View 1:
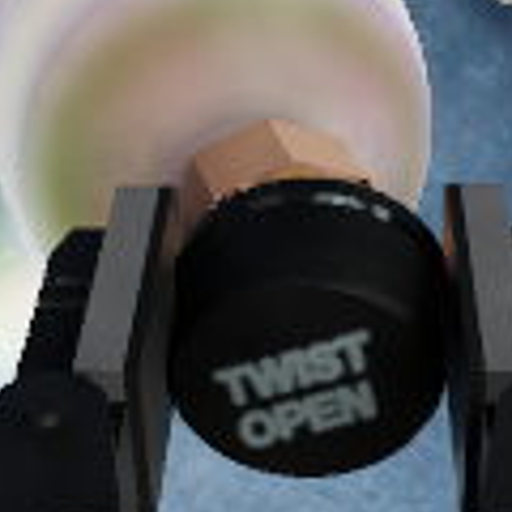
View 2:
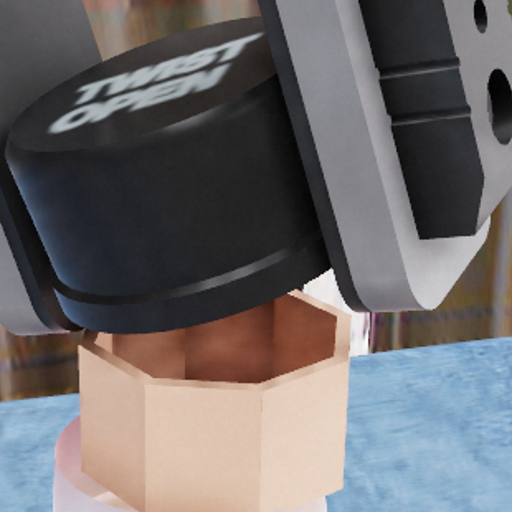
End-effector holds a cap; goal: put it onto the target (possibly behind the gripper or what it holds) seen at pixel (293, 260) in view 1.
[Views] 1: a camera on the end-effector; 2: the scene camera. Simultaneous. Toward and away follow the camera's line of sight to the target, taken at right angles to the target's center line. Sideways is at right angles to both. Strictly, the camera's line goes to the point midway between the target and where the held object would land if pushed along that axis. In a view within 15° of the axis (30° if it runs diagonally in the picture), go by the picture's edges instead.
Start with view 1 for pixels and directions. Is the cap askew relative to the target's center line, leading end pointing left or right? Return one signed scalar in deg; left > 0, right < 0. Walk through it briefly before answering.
Leading end at [311, 288]
10 mm back along its center line: [309, 345]
If it were straight, that would be at [334, 329]
The difference has a component of 29.1 px left
At about 8.82 px/mm, that's 29.1 / 8.82 = 3.3 mm
Its rear end leans asin(3.3 / 10) = 19° that way, so its leading end points right
=> -19

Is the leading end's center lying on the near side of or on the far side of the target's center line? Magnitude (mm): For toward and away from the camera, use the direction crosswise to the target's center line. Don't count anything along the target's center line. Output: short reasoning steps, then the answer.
View 1: leading end at [311, 288], target at [293, 260]
View 2: leading end at [222, 243], target at [218, 329]
Let g be the gap along the axis, d the offset away from view 1's camera, and s the offset to the right in view 1
s ≈ 0.2 mm
In view 1 it looks 3.9 mm out along the axis: 0.51 g + 0.86 d = 3.9
In view 2 it looks 8.2 mm out along the axis: 0.91 g - 0.41 d - 0.03 s = 8.2
Solving: g = 8.7 mm, d = -0.6 mm
=> 0.6 mm to the near side

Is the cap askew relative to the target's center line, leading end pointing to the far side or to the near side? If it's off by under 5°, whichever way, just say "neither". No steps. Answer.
neither
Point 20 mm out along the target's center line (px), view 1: [338, 340]
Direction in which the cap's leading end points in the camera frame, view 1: [0.04, -0.63, 0.78]
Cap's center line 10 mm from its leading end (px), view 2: [187, 148]
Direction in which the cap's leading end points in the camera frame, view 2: [0.32, 0.87, 0.39]
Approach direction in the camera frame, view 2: [-0.01, 0.93, 0.38]
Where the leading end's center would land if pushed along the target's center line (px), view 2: [220, 326]
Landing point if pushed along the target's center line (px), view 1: [292, 255]

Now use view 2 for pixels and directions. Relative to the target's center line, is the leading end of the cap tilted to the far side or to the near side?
Far side

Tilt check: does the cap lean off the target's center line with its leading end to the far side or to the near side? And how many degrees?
2° to the far side

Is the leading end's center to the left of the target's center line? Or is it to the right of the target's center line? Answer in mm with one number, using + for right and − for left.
+0.2

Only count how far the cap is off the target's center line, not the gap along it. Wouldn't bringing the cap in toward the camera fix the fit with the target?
Yes

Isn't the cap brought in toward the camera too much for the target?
No
